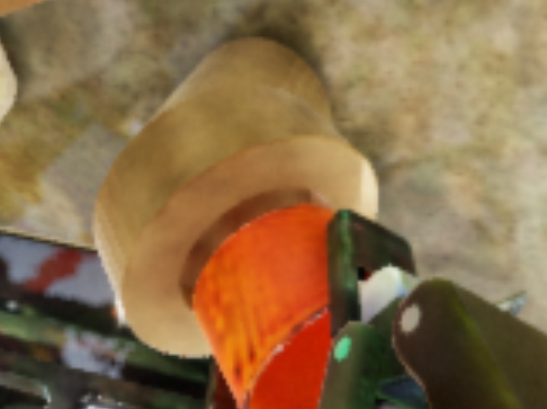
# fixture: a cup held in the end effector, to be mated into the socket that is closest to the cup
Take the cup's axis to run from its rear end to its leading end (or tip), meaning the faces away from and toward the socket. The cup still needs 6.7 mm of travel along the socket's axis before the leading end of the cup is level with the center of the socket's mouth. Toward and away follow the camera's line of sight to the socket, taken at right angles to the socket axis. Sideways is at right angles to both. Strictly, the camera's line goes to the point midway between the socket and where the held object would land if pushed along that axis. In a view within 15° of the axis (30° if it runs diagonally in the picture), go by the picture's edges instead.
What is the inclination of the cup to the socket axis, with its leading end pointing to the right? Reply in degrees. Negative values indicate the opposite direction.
0
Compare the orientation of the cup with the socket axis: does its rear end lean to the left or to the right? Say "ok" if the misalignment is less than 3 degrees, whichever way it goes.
ok
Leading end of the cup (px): (269, 268)
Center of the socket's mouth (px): (260, 257)
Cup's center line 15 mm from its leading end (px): (296, 306)
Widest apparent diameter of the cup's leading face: 172 px
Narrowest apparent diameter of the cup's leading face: 97 px
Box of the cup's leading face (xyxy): [191, 200, 341, 329]
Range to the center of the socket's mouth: 18.5 cm
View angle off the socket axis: 54 degrees
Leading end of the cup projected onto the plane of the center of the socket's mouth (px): (259, 253)
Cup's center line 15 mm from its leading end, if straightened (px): (296, 306)
